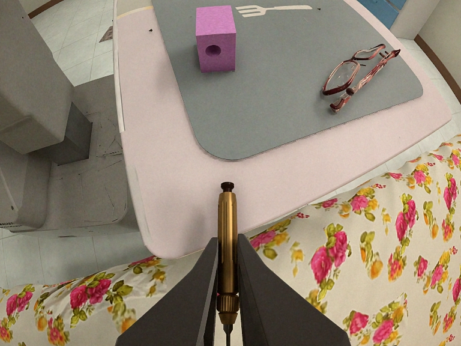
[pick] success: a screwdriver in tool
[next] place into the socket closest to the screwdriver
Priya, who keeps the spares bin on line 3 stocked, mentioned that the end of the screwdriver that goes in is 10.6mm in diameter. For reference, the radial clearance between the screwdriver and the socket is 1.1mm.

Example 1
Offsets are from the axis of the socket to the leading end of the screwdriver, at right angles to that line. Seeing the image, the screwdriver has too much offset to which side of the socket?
The right
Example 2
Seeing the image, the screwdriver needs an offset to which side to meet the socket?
The left
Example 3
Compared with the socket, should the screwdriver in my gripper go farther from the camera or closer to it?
It should go closer to the camera.
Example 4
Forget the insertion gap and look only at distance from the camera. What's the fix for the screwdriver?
Move it toward the camera.
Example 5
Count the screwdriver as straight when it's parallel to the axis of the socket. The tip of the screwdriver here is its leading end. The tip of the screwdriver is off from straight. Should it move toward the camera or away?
toward
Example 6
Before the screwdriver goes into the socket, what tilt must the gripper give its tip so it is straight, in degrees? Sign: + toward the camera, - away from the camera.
+10°
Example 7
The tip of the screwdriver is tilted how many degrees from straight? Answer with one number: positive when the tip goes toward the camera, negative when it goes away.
-10°
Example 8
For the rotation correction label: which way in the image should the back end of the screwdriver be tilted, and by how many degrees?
Right, 5°
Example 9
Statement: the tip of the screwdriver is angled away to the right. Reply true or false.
true
